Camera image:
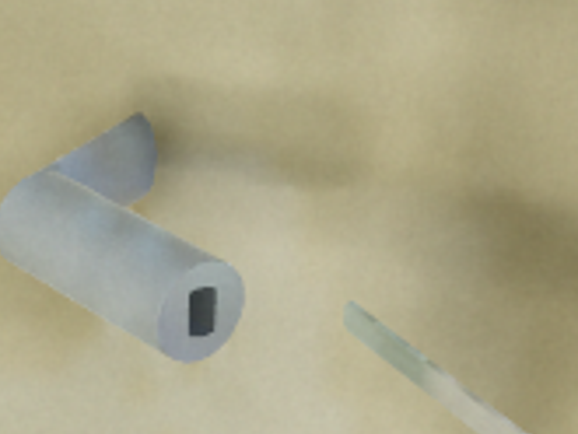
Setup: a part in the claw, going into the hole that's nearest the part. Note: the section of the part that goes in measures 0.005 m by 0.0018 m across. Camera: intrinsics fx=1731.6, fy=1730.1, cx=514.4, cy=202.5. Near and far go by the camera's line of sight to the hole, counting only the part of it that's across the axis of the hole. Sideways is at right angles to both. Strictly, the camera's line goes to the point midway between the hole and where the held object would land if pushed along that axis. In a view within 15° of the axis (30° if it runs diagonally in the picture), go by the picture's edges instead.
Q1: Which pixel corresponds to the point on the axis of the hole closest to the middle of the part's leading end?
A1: (322, 379)
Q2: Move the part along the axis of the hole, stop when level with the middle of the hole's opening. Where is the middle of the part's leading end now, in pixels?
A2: (225, 249)
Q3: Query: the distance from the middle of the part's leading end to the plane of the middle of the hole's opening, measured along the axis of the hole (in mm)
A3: 26.3 mm
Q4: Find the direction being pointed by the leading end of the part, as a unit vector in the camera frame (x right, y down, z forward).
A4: [-0.66, -0.41, 0.63]
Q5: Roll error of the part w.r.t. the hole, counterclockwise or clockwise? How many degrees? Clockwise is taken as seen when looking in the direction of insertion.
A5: Can't tell exactly from this view: probably between 4° clockwise and 31° counterclockwise. A closer look or another angle would help.
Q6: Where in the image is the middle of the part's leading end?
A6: (347, 313)
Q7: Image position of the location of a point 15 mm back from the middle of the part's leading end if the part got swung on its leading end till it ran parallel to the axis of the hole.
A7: (424, 354)
